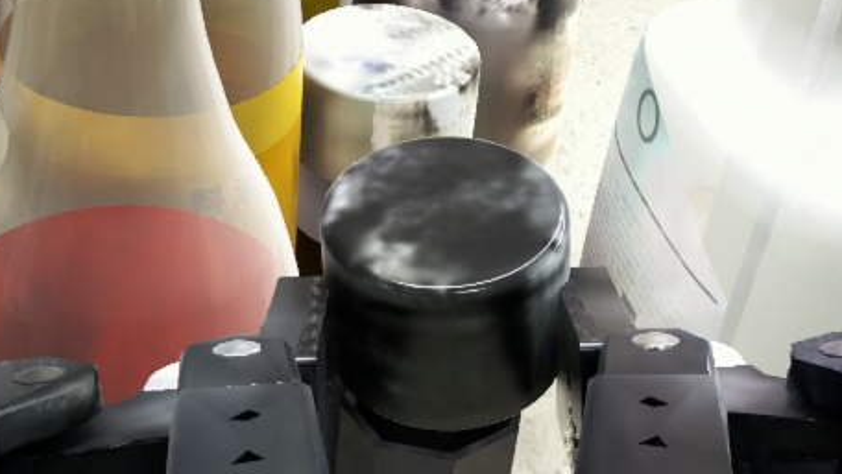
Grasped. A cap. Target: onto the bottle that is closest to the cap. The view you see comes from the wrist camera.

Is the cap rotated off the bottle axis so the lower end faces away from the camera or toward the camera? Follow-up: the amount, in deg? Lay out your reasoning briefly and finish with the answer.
Lower end at (449, 340)
20 mm back along its center line: (445, 233)
If it were straight, that would be at (463, 229)
The difference has a component of 4.5 px toward the camera
At about 4.64 px/mm, that's 4.5 / 4.64 = 1.0 mm
Its top leans asin(1.0 / 20) = 3° that way, so its lower end points away from the camera
So: away, 3 degrees
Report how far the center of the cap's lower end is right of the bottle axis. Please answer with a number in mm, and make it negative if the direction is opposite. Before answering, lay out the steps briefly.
Lower end at (449, 340), bottle at (433, 387)
Gap along the axis ≈ 8.7 mm
Pushed straight on, it lands at (443, 384)
Its miss has a component of 9.3 px right
Scale that way ≈ 6.89 px/mm
Offset = 9.3 / 6.89 = 1.3 mm
So: 1.3
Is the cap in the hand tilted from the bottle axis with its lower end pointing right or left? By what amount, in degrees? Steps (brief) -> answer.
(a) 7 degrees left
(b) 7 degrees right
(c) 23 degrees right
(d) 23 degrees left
Lower end at (449, 340)
20 mm back along its center line: (445, 233)
If it were straight, that would be at (463, 229)
The difference has a component of 17.7 px left
At about 7.52 px/mm, that's 17.7 / 7.52 = 2.4 mm
Its top leans asin(2.4 / 20) = 7° that way, so its lower end points right
So: b
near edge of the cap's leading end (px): (438, 432)
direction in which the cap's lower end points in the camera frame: [-0.01, 0.80, 0.60]
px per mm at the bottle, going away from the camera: 4.9
